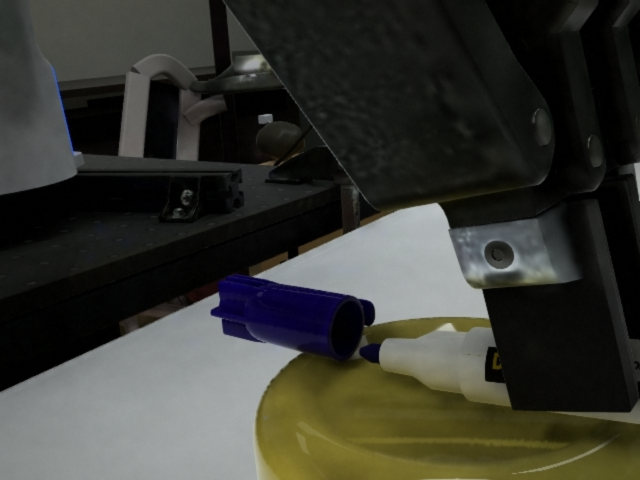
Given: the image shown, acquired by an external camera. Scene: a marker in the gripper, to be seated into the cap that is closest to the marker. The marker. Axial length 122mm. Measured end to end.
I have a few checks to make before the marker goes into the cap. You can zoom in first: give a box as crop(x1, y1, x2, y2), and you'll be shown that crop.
crop(250, 240, 490, 480)
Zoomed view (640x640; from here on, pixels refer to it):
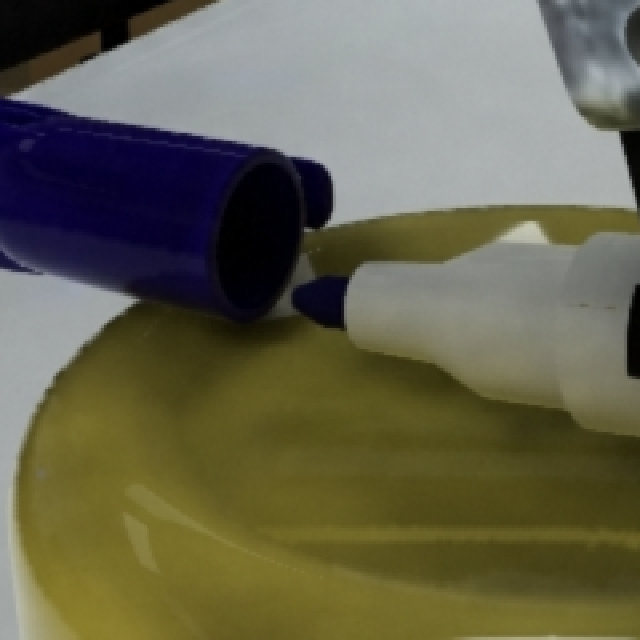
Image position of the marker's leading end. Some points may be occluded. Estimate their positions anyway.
[292, 297]
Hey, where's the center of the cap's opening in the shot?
[259, 236]
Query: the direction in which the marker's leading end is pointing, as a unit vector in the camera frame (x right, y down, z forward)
[-0.79, 0.00, 0.61]
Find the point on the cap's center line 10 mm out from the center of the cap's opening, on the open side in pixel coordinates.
[356, 257]
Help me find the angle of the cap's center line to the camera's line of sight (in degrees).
58°
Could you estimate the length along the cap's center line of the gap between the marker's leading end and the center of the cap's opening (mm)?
6.7 mm
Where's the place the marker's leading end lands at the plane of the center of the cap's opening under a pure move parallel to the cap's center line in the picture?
[227, 282]
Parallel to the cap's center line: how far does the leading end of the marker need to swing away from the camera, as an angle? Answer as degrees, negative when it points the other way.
-3
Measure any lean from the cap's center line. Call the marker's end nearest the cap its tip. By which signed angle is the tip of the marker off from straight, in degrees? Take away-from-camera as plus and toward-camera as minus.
+3°
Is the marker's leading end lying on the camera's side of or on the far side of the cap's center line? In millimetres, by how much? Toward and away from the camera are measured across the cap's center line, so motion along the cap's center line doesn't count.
Camera's side, 3.5 mm
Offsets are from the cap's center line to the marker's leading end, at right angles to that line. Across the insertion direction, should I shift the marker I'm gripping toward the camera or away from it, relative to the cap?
I should shift it away from the camera.
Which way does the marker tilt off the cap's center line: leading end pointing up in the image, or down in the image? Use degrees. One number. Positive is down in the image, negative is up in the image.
6
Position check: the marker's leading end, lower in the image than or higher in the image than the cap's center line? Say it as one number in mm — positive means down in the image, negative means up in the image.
4.5
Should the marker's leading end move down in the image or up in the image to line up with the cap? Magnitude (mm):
Up, 4.5 mm
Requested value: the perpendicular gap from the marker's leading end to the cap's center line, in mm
5.7 mm
